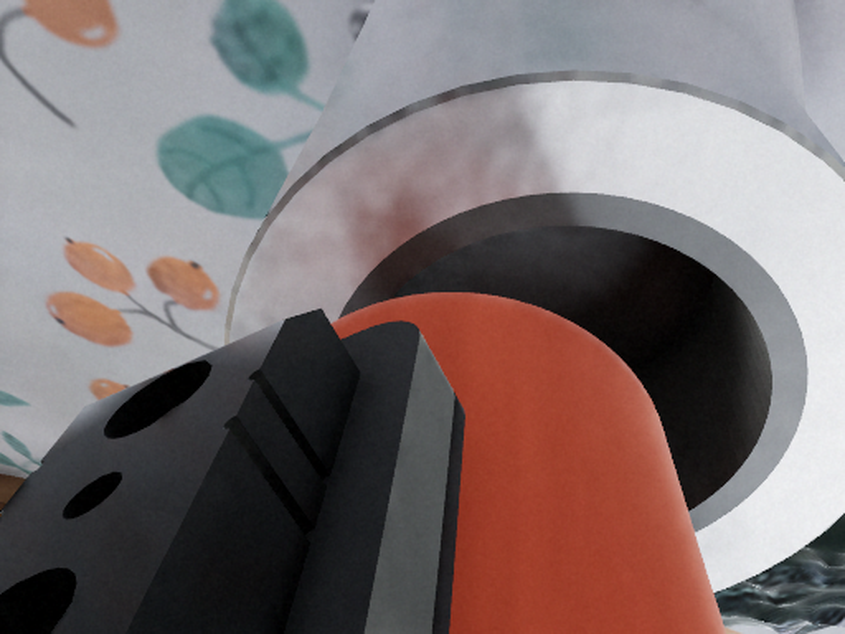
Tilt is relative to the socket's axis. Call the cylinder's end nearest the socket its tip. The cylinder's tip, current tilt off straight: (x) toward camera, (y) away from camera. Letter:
y
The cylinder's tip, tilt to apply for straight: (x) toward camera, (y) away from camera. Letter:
x
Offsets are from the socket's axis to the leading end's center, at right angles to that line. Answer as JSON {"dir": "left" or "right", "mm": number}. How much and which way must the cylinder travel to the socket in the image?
{"dir": "right", "mm": 11}
